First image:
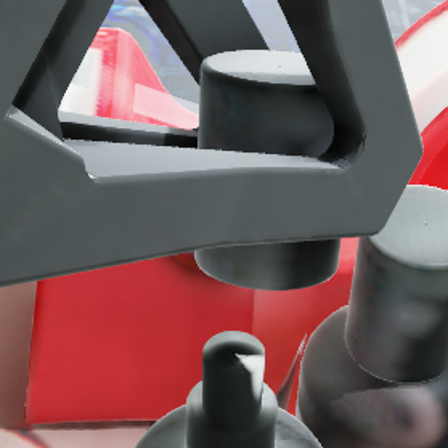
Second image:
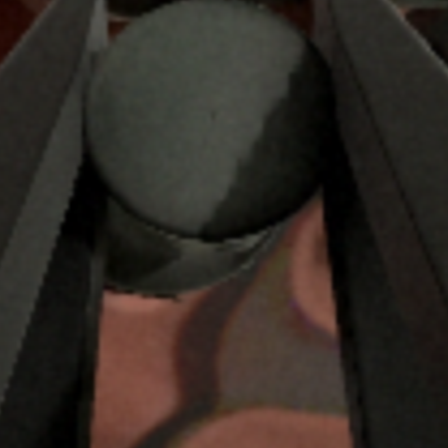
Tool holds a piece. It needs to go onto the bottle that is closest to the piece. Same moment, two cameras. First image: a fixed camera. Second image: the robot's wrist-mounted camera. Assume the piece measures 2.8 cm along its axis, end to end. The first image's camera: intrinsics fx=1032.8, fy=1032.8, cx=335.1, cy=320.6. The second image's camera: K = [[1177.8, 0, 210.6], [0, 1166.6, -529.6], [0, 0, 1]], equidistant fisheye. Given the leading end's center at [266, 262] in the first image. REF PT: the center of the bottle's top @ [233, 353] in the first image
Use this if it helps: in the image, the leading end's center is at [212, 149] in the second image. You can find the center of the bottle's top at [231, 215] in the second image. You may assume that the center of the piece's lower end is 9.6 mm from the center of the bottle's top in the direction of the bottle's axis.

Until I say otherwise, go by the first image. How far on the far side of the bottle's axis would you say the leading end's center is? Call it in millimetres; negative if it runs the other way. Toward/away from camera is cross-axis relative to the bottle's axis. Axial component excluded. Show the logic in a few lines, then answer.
The first image: leading end at [266, 262], bottle at [233, 353]
The second image: leading end at [212, 149], bottle at [231, 215]
Let g be the gap along the axis, d the offset away from the first image's camera, and s the offset to the right in the first image
s ≈ 4.1 mm
In the first image it looks 13.3 mm out along the axis: 0.68 g + 0.74 d - 0.01 s = 13.3
In the second image it looks -5.3 mm out along the axis: 0.32 g - 0.94 d + 0.1 s = -5.3
Solving: g = 9.5 mm, d = 9.3 mm
Final answer: 9.3
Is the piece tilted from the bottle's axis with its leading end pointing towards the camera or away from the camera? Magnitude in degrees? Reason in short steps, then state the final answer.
Leading end at [266, 262]
20 mm back along its center line: [275, 127]
If it were straight, that would be at [274, 149]
The difference has a component of 29.4 px away from the camera
At about 4.43 px/mm, that's 29.4 / 4.43 = 6.6 mm
Its back end leans asin(6.6 / 20) = 19° that way, so its leading end points towards the camera
Final answer: Towards, 19 degrees
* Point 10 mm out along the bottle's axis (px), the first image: [235, 304]
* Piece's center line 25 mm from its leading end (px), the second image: [211, 121]
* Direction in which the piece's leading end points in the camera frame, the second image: [0.00, 0.63, 0.78]
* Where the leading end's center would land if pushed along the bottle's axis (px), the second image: [190, 139]
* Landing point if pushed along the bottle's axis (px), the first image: [263, 309]
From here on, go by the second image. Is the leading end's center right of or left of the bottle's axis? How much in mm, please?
Left, 4.7 mm
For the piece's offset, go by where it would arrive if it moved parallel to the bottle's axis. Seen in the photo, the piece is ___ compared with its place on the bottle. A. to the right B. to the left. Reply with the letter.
B
